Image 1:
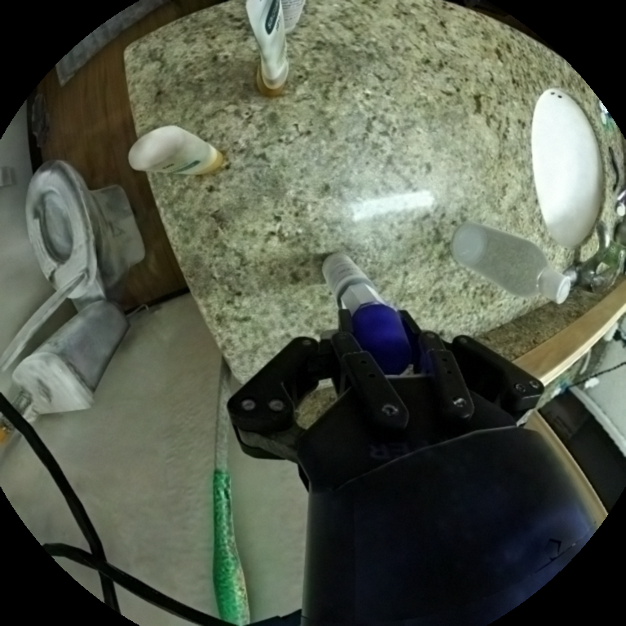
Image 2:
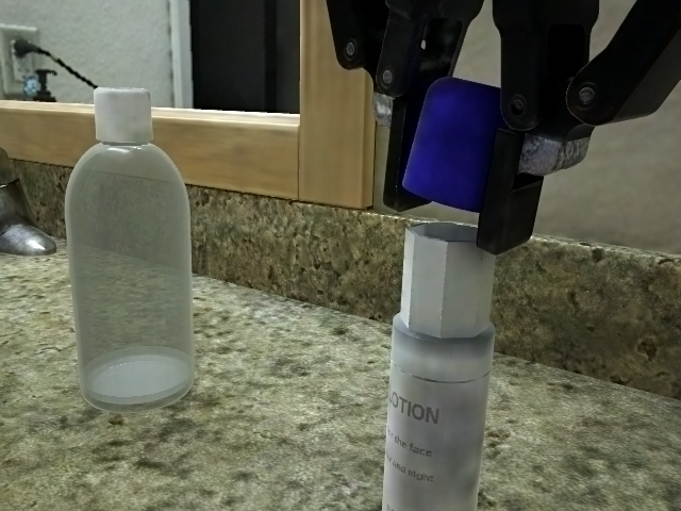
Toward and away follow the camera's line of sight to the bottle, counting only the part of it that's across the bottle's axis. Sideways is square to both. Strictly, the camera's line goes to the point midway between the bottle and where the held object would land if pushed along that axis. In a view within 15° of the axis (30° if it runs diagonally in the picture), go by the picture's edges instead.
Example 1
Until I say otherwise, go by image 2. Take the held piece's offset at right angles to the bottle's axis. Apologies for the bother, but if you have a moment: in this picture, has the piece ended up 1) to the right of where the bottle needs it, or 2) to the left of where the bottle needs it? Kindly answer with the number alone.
1
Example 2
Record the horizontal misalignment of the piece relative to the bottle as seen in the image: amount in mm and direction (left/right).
0.6 mm right
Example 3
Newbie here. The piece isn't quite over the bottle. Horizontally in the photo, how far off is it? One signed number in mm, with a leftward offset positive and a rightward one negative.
-0.6 mm
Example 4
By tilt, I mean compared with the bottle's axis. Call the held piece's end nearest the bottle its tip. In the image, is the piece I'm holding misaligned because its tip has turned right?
No
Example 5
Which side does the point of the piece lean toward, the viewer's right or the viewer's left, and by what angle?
The viewer's left, 11°
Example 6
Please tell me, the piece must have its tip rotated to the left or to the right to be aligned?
To the right.
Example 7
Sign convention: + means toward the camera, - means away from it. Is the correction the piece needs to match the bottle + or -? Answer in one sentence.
The correction is -.
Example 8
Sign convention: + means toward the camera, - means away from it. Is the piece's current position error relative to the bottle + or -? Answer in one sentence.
The error is +.
